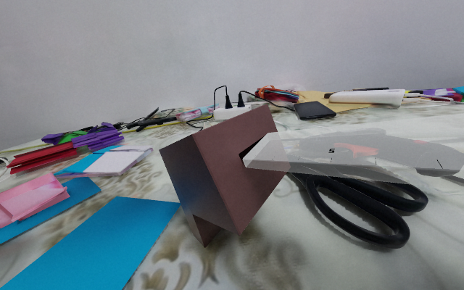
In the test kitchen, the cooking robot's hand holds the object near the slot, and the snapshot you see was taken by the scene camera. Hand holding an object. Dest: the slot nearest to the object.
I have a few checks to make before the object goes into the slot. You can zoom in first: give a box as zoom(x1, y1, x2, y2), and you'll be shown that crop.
zoom(184, 0, 464, 280)
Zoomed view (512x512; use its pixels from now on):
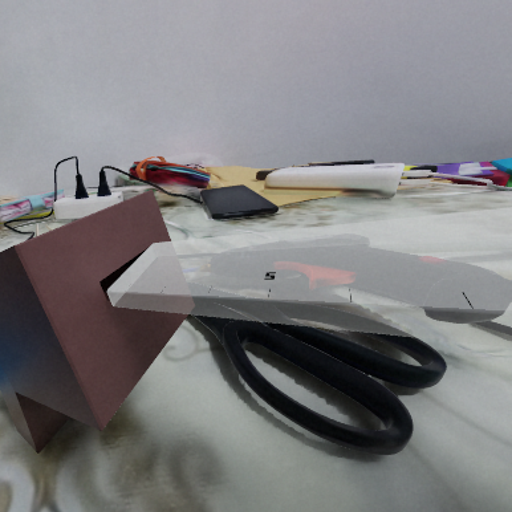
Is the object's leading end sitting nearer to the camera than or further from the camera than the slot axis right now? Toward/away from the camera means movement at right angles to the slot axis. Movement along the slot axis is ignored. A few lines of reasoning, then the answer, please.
Leading end at [134, 271], slot at [132, 269]
Gap along the axis ≈ 1.7 mm
Pushed straight in, it lands at [129, 272]
Its miss has a component of 3.5 px nearer to the camera
Scale that way ≈ 1.98 px/mm
Offset = 3.5 / 1.98 = 1.8 mm
Final answer: nearer
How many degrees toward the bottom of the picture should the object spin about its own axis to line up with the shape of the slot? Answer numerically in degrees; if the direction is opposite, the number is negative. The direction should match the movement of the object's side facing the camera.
-7
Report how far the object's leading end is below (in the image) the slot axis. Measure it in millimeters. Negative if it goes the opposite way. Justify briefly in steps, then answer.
Leading end at [134, 271], slot at [132, 269]
Gap along the axis ≈ 1.7 mm
Pushed straight in, it lands at [129, 272]
Its miss has a component of 2.2 px toward the bottom of the picture
Scale that way ≈ 3.17 px/mm
Offset = 2.2 / 3.17 = 0.7 mm
Final answer: 0.7
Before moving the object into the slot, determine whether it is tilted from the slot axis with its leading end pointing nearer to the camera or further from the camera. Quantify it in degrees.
nearer, 4°
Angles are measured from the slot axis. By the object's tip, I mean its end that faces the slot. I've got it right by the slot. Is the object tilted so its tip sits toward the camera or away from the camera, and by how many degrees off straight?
Tip toward the camera, 4°
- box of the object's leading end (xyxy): [104, 242, 156, 307]
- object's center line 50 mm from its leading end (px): [377, 267]
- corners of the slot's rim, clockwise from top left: [99, 281], [152, 244], [158, 259], [107, 301]
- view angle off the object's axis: 57°
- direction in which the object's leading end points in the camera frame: [-0.72, 0.03, 0.69]
